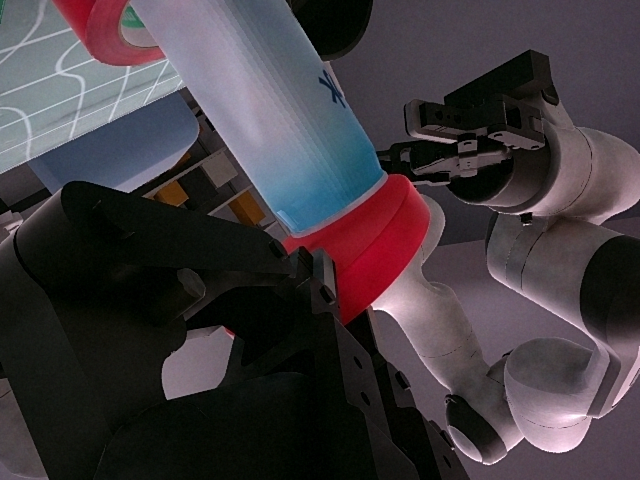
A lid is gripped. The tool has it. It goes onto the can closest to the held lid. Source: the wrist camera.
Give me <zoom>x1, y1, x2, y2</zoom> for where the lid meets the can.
<zoom>160, 90, 500, 430</zoom>
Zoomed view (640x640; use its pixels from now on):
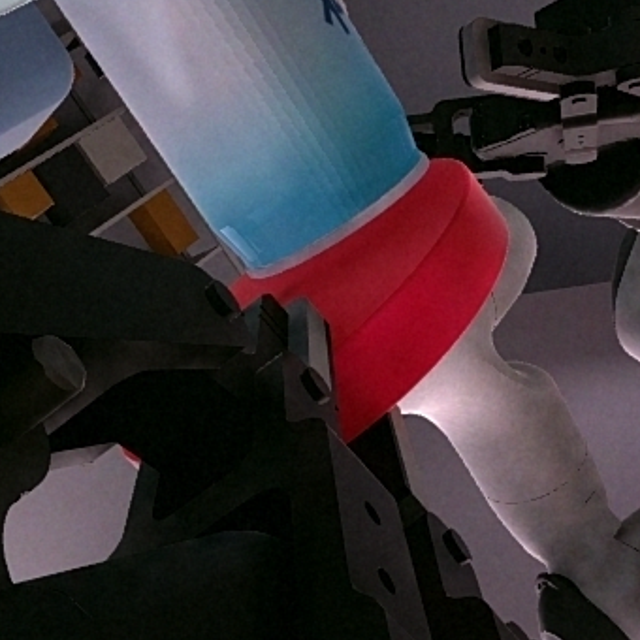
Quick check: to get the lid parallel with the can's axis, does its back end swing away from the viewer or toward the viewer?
toward
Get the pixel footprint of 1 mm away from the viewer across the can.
0.8
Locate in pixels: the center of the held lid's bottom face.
(284, 295)
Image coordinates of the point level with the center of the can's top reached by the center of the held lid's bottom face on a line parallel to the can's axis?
(269, 273)
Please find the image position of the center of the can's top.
(337, 218)
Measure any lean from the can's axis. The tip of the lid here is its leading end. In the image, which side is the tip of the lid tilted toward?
Left
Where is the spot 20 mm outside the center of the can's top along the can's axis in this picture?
(382, 287)
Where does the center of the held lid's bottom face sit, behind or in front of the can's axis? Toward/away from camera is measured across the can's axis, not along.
in front
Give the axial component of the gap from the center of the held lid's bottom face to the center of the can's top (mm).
6
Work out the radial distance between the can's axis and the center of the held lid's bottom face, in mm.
22
